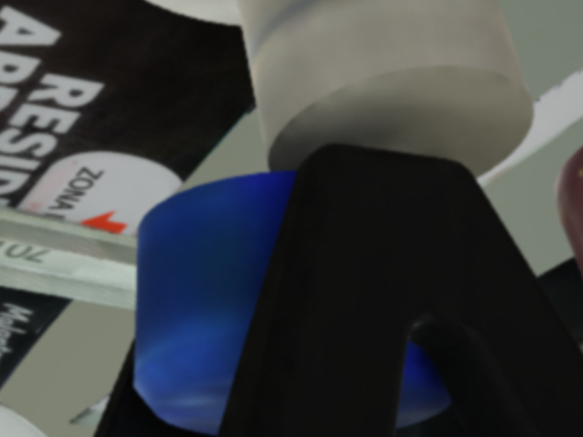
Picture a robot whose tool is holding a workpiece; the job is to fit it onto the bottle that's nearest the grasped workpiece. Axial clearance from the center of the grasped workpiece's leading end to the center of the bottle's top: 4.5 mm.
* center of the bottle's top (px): [401, 142]
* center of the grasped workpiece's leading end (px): [295, 233]
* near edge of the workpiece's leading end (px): [272, 171]
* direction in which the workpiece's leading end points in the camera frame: [-0.03, -0.85, 0.52]
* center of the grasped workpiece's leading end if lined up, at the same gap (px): [413, 186]
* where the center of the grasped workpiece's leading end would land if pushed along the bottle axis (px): [286, 189]
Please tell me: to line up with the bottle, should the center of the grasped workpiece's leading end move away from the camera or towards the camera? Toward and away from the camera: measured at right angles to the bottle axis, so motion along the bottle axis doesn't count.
towards
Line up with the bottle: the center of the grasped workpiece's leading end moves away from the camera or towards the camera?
towards
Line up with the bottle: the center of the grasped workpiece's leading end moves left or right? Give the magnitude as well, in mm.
11 mm right
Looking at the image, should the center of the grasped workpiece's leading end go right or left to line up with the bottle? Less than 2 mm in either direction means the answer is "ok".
right
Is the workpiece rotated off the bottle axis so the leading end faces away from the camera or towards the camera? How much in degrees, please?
5° towards
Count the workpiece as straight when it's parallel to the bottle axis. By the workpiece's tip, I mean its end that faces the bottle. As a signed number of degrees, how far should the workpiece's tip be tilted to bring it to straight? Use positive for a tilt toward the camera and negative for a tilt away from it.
-5°
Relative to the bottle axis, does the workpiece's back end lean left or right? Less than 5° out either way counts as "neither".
left
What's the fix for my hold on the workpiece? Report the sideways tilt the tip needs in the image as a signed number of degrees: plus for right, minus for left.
-9°
